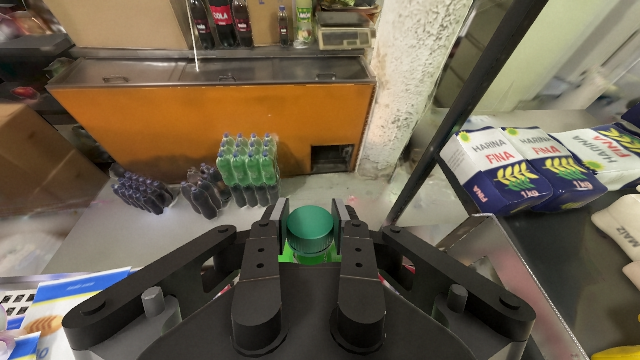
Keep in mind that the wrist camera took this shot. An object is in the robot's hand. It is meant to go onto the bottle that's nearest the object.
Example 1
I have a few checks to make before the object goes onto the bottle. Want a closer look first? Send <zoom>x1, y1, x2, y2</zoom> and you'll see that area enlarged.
<zoom>260, 200, 370, 310</zoom>
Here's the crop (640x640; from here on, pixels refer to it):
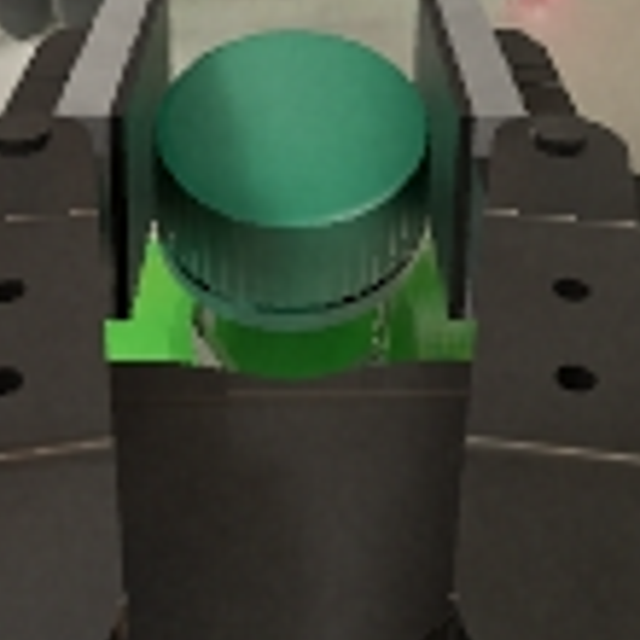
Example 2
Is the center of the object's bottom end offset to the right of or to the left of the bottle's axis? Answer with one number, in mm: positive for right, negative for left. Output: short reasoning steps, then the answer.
Lower end at [291, 216], bottle at [295, 295]
Gap along the axis ≈ 14.4 mm
Pushed straight on, it lands at [291, 266]
Its miss has a component of 4.7 px left
Scale that way ≈ 8.02 px/mm
Offset = 4.7 / 8.02 = 0.6 mm
=> -0.6
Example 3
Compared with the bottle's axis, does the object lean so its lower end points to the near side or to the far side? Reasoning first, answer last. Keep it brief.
If it were straight, the object would be seen about 25° from end-on
It's seen about 40° from end-on
Its tail end leans 40 - 25 = 15° to the far side, so its lower end points to the near side
=> near side
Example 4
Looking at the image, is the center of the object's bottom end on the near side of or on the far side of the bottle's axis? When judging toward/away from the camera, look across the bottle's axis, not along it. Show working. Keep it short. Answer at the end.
Lower end at [291, 216], bottle at [295, 295]
Gap along the axis ≈ 14.4 mm
Pushed straight on, it lands at [291, 266]
Its miss has a component of 29.1 px to the far side
Scale that way ≈ 7.77 px/mm
Offset = 29.1 / 7.77 = 3.7 mm
=> far side
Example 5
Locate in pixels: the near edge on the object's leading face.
[289, 331]
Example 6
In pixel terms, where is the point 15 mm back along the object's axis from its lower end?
[292, 124]
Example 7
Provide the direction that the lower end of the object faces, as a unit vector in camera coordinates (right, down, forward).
[-0.03, 0.82, 0.57]
